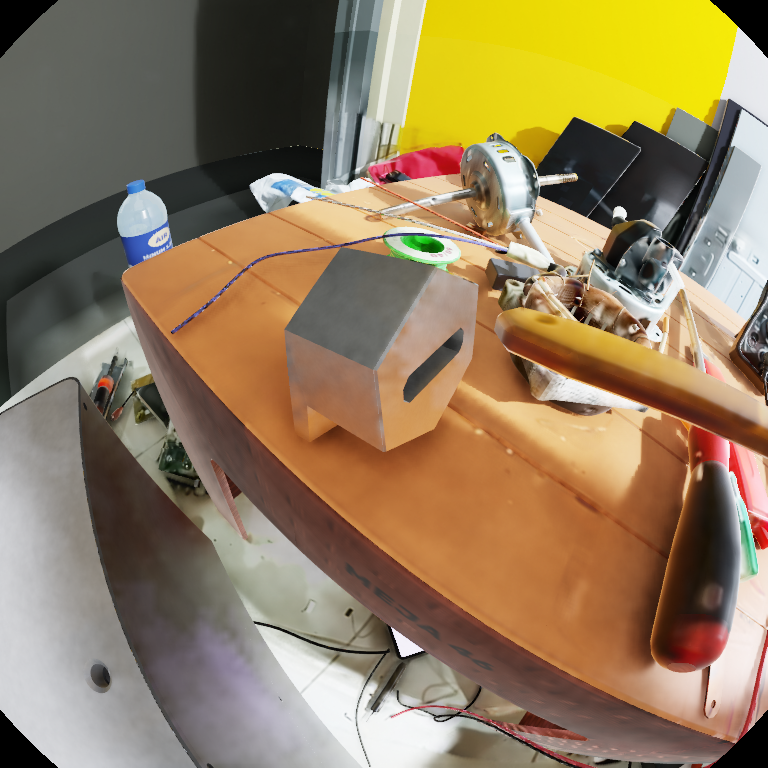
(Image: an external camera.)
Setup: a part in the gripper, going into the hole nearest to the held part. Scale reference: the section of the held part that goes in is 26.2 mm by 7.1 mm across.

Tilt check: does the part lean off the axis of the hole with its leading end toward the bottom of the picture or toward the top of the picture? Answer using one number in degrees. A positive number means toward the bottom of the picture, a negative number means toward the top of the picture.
0

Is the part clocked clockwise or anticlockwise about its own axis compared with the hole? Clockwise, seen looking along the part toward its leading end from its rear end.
Clockwise

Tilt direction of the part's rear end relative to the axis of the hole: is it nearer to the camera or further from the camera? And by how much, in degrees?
Further, 1°

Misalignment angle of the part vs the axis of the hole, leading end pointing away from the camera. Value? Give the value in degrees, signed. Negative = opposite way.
-1

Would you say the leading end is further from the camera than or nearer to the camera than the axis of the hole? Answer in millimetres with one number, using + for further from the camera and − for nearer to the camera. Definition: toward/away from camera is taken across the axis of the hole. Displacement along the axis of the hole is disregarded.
12.7

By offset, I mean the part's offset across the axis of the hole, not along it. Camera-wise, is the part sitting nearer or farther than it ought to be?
farther
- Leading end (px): (498, 319)
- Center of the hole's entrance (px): (436, 362)
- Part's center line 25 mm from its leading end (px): (588, 352)

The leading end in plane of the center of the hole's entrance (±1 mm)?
No
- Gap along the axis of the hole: 7.1 mm
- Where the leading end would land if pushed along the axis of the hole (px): (474, 311)
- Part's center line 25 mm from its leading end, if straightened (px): (588, 352)
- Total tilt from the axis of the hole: 1°
